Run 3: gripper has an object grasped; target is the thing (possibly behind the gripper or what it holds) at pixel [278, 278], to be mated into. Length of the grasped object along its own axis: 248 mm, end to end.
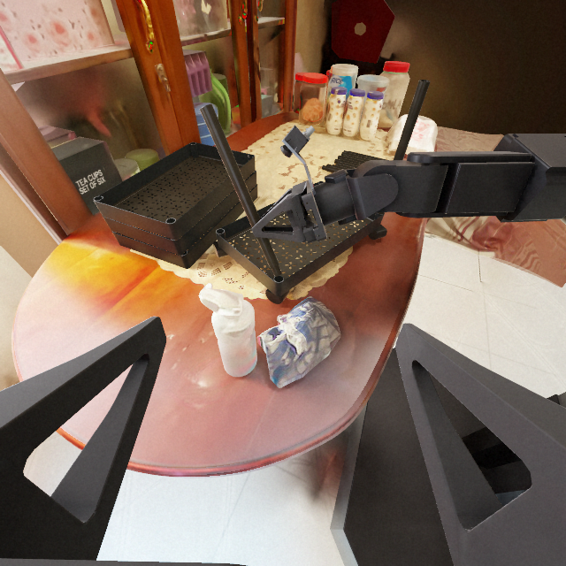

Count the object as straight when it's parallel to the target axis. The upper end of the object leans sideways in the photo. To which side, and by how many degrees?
Left, 22°

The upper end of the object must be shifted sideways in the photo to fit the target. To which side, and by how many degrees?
Right, 22°

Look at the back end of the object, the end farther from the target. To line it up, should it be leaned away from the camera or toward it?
Toward it

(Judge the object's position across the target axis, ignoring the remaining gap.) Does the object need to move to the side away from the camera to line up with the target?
No
